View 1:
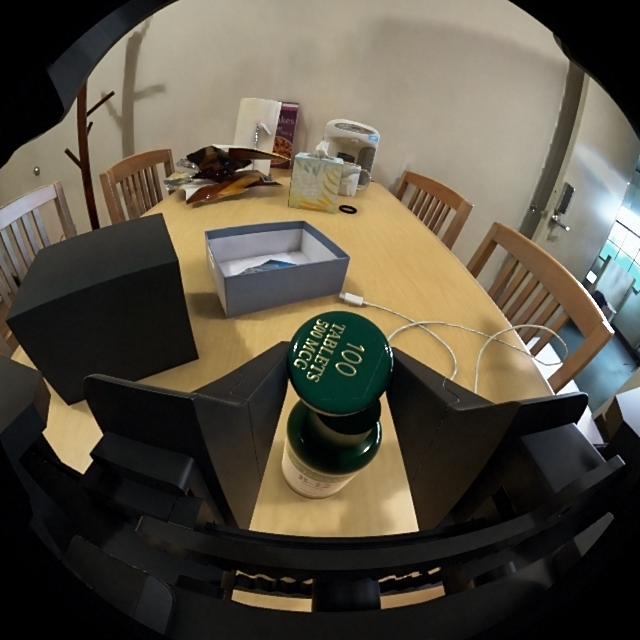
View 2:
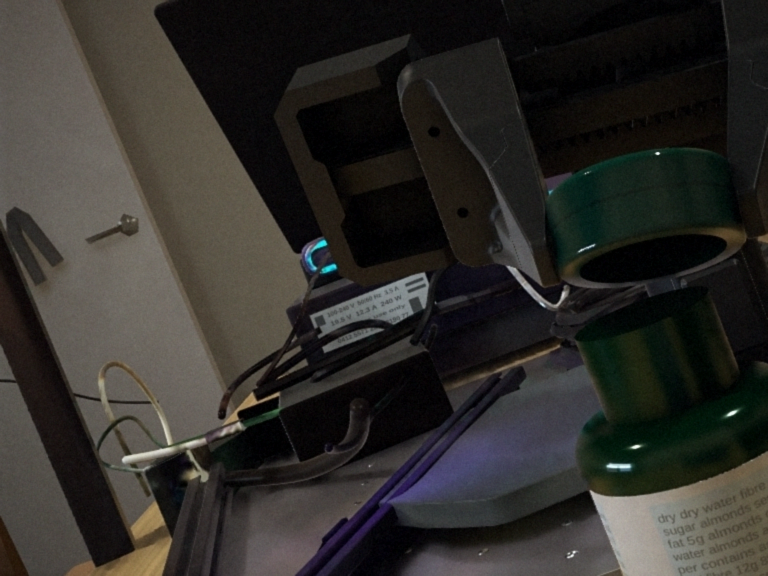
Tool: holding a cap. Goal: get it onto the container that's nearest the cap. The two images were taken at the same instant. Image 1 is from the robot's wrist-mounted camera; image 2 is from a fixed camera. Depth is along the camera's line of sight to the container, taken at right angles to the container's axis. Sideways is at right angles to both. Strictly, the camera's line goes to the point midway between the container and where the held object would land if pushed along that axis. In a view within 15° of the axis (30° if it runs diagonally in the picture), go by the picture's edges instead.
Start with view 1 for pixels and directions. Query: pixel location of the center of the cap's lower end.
(337, 369)
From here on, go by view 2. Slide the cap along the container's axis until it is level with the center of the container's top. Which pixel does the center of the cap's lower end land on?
(672, 311)
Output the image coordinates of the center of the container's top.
(640, 313)
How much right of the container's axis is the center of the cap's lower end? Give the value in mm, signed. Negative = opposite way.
+7
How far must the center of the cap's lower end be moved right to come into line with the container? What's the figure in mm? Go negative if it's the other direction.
-7
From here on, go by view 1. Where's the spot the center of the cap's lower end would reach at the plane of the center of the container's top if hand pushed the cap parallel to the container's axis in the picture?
(331, 385)
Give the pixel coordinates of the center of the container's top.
(348, 403)
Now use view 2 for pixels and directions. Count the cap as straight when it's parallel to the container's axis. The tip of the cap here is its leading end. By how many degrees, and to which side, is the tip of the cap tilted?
9° to the left
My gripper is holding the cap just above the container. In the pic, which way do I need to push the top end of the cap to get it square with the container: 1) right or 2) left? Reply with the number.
2
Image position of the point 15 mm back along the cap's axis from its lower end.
(638, 193)
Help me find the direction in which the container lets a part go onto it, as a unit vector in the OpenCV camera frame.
[0.38, 0.92, 0.10]
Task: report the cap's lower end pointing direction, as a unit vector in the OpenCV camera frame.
[0.14, 0.95, -0.28]
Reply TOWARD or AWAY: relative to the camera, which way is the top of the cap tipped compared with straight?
AWAY
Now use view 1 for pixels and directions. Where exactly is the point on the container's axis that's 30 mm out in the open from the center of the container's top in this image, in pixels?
(368, 360)
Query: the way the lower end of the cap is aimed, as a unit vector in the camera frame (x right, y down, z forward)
[-0.02, 0.41, 0.91]
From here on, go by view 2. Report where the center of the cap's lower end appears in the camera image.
(652, 259)
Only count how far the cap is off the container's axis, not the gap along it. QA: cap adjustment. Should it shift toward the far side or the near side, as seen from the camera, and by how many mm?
Far side, 10 mm
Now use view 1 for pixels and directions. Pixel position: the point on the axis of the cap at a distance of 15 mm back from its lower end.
(340, 360)
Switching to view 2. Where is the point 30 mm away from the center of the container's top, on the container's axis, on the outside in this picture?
(591, 187)
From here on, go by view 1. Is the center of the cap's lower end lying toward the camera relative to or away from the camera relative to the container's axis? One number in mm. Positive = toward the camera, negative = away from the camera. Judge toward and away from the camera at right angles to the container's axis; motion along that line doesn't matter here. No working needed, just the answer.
-6
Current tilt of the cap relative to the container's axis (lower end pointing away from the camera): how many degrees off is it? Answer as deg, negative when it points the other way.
+26
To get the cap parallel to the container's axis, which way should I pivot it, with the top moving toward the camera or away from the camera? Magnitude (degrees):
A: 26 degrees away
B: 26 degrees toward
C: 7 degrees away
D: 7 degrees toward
A
